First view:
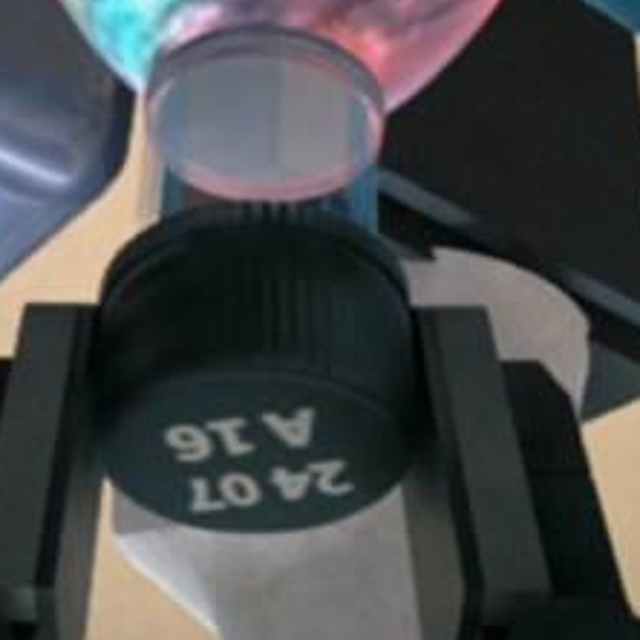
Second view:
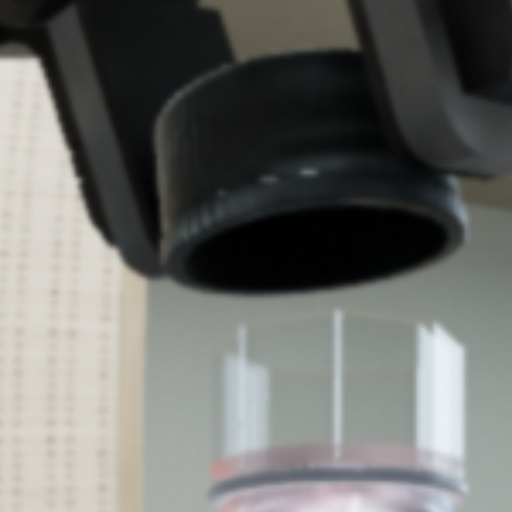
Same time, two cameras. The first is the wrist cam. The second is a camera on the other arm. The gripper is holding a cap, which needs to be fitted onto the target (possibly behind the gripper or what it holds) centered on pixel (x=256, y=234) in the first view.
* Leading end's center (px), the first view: (254, 302)
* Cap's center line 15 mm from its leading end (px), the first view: (255, 428)
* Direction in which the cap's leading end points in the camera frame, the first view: [0.00, -0.78, 0.63]
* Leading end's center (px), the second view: (315, 252)
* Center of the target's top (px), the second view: (337, 346)
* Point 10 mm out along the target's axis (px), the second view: (338, 264)
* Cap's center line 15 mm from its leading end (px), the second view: (302, 135)
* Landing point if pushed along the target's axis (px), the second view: (314, 340)
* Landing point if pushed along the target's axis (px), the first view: (259, 216)
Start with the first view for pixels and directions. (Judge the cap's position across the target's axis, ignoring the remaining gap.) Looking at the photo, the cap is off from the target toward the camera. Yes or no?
Yes
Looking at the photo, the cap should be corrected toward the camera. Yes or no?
No
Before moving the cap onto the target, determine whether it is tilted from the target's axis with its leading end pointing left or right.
Left
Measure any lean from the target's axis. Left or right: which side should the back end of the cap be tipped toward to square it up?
Left
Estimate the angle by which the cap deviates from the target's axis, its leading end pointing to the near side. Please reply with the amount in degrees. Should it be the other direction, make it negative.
-6
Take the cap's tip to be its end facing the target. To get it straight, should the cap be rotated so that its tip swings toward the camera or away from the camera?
Toward the camera
